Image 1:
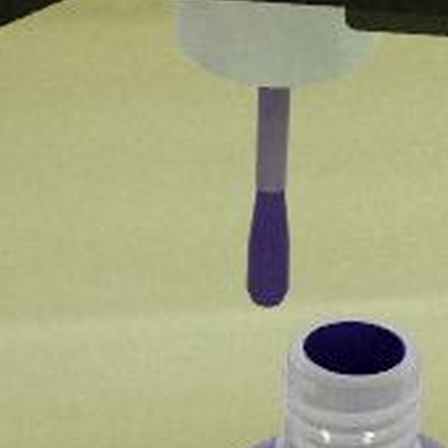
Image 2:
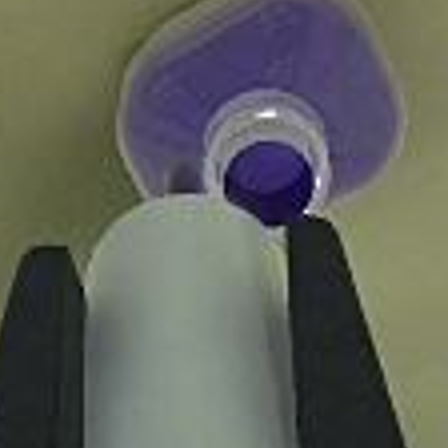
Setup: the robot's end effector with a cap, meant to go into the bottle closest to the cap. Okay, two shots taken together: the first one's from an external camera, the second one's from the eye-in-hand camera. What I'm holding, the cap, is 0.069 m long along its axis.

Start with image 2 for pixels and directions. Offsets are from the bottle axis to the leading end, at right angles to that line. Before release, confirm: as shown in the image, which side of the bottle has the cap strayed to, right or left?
Left
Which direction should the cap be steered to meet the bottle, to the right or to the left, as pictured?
It should be steered to the right.
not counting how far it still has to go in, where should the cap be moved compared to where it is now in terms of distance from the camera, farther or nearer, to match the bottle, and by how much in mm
farther, 3 mm
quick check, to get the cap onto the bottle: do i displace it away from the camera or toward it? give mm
away from the camera, 3 mm
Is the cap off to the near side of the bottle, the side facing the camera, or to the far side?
near
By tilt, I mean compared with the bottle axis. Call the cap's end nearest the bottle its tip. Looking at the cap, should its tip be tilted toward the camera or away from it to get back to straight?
away
